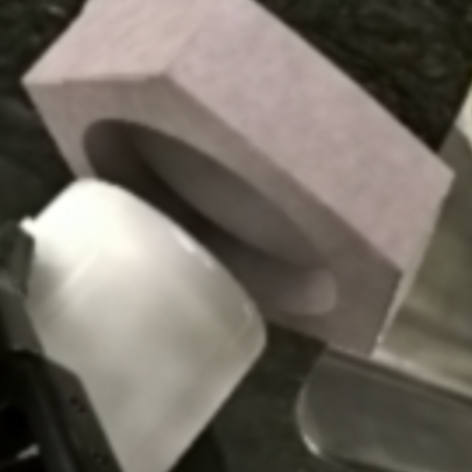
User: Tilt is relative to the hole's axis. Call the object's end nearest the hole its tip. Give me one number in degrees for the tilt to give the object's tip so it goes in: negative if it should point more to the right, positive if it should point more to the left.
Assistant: +5°

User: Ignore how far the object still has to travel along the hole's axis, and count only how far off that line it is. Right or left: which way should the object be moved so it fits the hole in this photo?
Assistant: right

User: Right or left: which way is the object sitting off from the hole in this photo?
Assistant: left

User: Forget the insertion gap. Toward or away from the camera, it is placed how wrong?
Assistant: Too far away from the camera

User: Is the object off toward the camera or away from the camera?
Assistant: away from the camera
